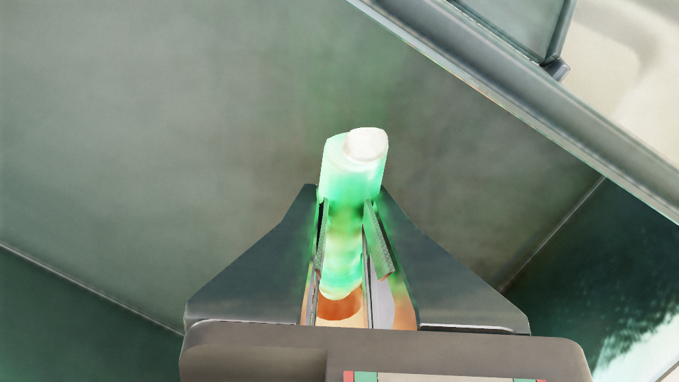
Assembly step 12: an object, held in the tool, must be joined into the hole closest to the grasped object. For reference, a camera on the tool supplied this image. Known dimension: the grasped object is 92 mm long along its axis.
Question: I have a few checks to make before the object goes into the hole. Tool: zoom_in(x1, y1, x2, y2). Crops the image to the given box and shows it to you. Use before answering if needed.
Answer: zoom_in(180, 72, 490, 382)
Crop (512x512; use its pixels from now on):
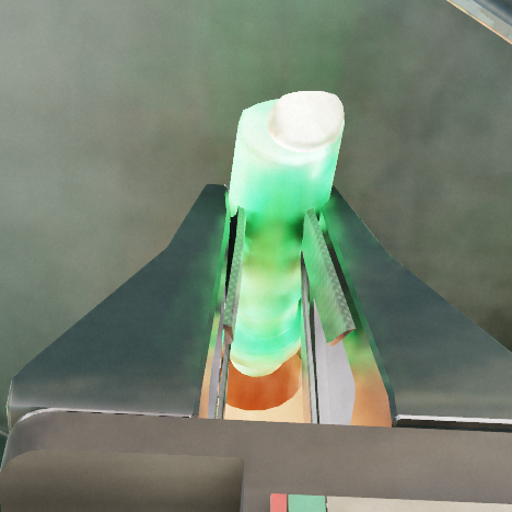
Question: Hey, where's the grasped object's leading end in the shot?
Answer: [258, 352]
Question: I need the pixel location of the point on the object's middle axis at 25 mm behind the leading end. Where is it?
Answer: [265, 304]
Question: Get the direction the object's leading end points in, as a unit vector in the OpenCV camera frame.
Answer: [-0.06, 0.49, 0.87]
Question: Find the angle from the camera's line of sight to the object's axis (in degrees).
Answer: 22°
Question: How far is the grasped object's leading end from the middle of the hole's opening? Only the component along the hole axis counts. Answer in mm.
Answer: 1 mm
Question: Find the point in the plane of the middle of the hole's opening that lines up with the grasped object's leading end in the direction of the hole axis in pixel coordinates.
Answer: [257, 356]
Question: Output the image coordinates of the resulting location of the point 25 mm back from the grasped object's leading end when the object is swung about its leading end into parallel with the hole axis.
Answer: [266, 274]
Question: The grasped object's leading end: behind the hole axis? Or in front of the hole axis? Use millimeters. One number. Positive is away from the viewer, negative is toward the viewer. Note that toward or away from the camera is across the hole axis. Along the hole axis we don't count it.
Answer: 4
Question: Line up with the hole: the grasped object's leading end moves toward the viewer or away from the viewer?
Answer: toward
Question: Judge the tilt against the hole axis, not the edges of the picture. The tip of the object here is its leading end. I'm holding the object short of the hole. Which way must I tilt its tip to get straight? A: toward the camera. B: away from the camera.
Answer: A
